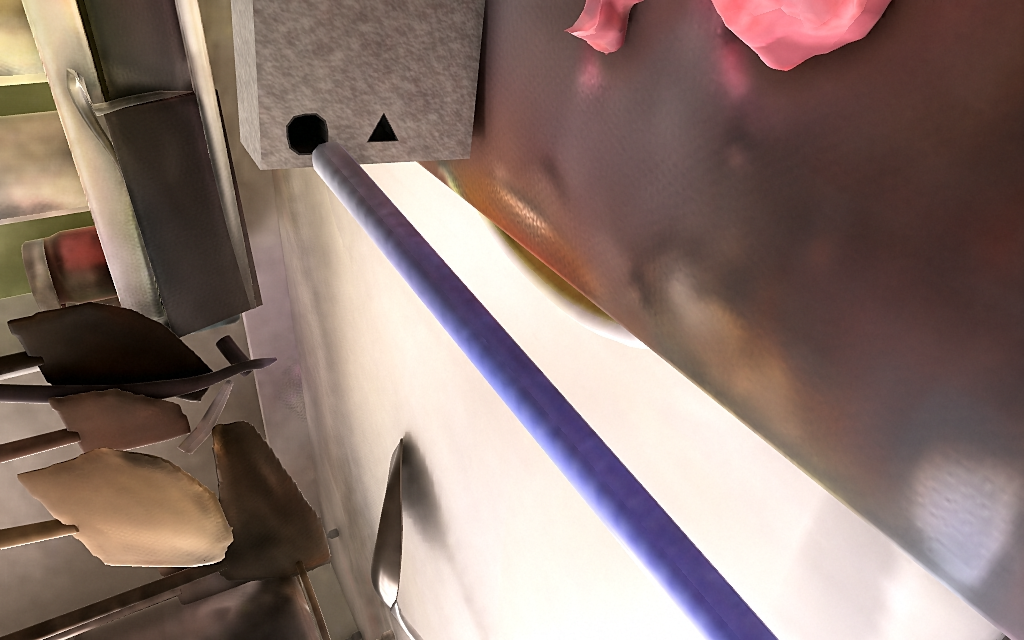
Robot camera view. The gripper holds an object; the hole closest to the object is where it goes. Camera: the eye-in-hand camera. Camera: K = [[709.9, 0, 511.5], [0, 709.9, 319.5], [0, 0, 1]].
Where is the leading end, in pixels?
(325, 154)

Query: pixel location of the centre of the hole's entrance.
(307, 134)

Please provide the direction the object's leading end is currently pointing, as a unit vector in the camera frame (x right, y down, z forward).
[-0.55, -0.60, 0.59]

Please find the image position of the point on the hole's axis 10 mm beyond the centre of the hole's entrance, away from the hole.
(321, 149)

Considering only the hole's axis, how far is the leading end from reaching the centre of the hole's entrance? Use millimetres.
9.6 mm

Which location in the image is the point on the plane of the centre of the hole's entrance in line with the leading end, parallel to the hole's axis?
(312, 140)

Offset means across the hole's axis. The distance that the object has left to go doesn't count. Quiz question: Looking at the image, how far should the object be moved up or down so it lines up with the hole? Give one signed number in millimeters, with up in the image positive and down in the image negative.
+1.4 mm

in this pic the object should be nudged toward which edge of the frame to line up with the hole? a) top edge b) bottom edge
a

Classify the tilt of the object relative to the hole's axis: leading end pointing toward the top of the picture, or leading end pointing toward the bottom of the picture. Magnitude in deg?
9.4° up

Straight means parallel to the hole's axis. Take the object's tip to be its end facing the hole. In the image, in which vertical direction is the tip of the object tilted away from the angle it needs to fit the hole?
Up

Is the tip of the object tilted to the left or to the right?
The tip is tilted to the left.

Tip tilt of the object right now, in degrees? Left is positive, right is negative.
+4.0°
